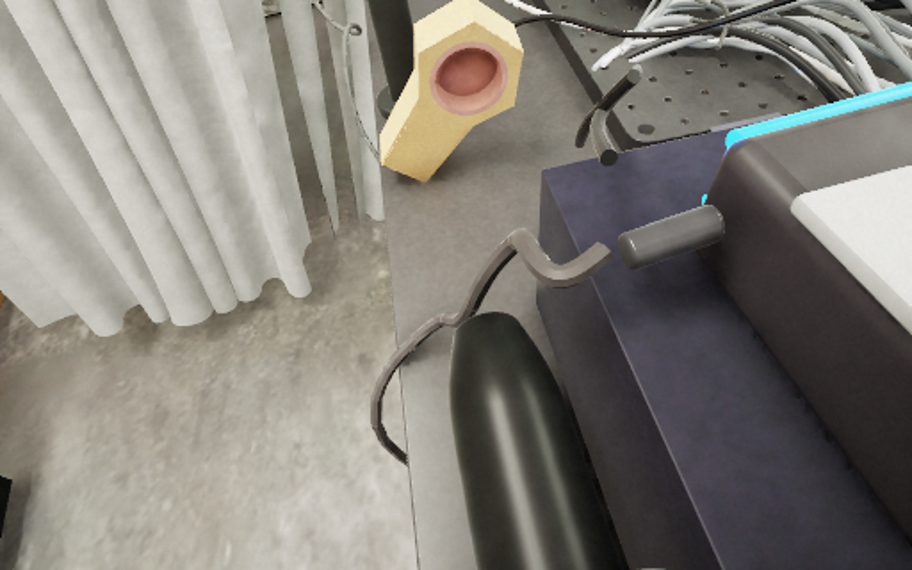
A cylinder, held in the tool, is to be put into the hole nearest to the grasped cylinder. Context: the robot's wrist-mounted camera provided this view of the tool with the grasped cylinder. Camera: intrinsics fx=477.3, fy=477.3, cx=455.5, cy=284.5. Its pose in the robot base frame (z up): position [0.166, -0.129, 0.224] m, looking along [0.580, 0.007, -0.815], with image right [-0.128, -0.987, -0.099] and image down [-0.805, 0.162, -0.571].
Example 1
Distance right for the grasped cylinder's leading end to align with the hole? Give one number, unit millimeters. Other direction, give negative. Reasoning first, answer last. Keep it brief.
Leading end at (485, 328), hole at (468, 81)
Gap along the axis ≈ 155.4 mm
Pushed straight in, it lands at (444, 92)
Its miss has a component of 26.6 px left
Scale that way ≈ 1.79 px/mm
Offset = 26.6 / 1.79 = 14.9 mm
Answer: 14.9

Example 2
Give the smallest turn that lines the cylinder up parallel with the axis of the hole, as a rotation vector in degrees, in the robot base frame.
[0, -1, -4]

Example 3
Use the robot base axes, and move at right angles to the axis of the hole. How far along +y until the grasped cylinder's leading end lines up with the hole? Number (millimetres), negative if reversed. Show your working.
Move right ≈ 14.9 mm, along [-0.01, -1.00, 0.08]
Move to the far side ≈ -3.3 mm, along [0.00, -0.08, -1.00]
y: 14.9 × -1.0 + -3.3 × -0.08 = -14.6 mm
Answer: -14.6

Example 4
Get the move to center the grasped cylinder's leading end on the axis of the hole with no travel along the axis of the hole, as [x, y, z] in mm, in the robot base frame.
[-0.2, -14.5, 4.6]

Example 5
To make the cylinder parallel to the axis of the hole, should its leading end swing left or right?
Right

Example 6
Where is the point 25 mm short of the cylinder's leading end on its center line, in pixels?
(500, 388)

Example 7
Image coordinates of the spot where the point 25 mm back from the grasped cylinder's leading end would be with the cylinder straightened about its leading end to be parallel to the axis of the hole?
(496, 390)
